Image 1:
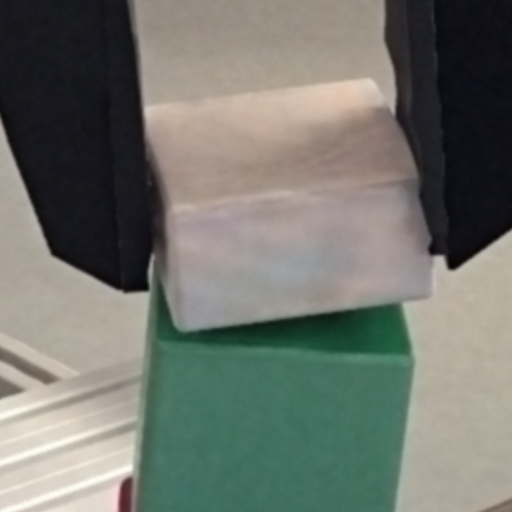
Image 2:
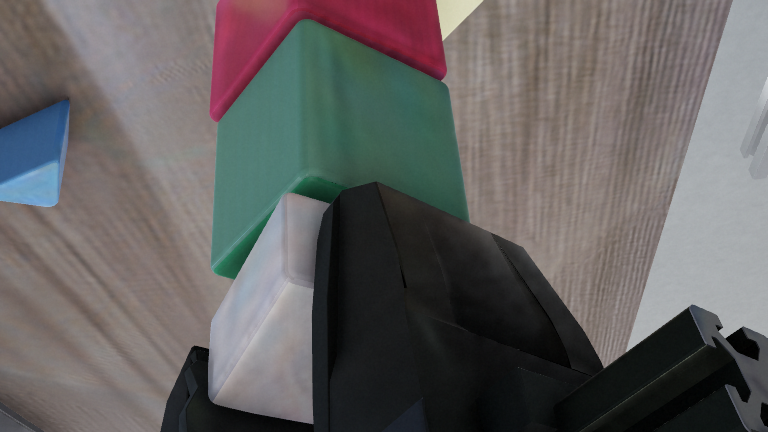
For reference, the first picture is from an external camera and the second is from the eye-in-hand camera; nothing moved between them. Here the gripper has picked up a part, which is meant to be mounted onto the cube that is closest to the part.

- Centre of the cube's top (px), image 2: [340, 254]
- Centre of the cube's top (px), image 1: [279, 298]
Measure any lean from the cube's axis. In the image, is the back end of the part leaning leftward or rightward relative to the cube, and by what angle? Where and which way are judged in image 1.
Leftward, 8.3°
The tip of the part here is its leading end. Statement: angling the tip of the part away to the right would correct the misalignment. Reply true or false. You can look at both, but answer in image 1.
false
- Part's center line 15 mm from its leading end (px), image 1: [274, 140]
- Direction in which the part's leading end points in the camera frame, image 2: [-0.09, -0.71, 0.70]
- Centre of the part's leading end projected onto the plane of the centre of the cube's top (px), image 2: [341, 254]
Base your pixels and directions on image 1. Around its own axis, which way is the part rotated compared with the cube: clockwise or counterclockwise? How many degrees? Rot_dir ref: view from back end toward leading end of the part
Counterclockwise, 8.2°
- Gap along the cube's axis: 4.9 mm
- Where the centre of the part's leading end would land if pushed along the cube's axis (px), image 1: [278, 297]
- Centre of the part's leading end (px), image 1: [282, 258]
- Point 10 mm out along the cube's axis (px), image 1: [287, 217]
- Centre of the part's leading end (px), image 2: [343, 283]
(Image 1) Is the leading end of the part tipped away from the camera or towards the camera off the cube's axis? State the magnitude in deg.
Away, 6.6°
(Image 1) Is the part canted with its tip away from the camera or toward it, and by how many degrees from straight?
Tip away from the camera, 6.6°
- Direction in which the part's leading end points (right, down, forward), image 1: [0.08, 0.92, 0.38]
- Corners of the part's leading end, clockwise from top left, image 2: [283, 186], [483, 245], [389, 358], [209, 318]
